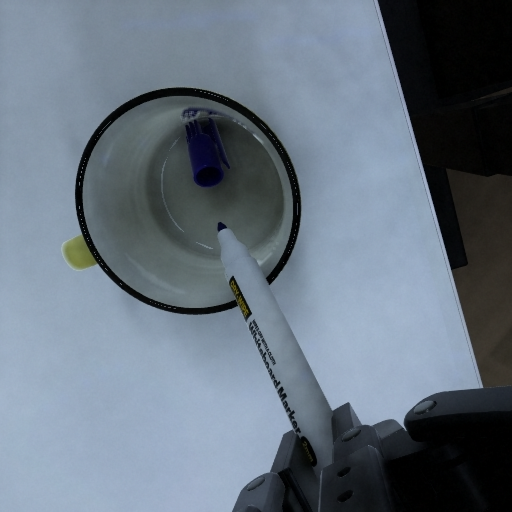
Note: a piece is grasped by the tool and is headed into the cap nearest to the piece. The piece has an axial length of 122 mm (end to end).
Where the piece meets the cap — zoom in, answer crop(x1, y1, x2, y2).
crop(90, 120, 260, 290)
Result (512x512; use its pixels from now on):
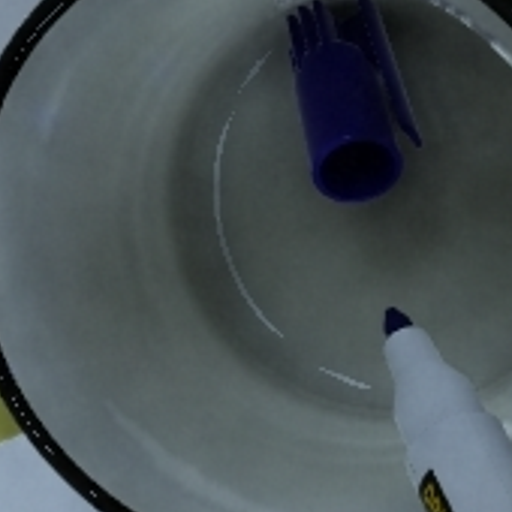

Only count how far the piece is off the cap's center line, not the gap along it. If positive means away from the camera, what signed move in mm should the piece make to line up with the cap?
+1.9 mm

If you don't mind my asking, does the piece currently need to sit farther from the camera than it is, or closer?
farther

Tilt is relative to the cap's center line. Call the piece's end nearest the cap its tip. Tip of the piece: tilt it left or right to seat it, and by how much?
Right by 8.5°

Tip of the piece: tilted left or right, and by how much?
Left by 8.5°

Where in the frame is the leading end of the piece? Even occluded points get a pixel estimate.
(389, 309)

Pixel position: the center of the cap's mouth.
(357, 170)

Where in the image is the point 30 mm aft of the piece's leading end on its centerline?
(458, 454)

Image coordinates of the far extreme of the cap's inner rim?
(364, 197)

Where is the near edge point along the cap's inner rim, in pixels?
(350, 141)

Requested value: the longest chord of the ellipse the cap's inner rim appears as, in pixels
77 px

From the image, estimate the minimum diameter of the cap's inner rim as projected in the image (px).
56 px

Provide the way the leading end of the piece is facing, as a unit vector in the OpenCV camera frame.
[-0.37, -0.73, 0.57]

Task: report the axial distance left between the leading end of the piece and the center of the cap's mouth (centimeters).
3.33 cm

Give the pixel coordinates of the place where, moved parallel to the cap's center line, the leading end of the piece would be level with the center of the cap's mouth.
(353, 163)

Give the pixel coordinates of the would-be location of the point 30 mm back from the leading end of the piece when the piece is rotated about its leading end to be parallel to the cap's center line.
(429, 467)
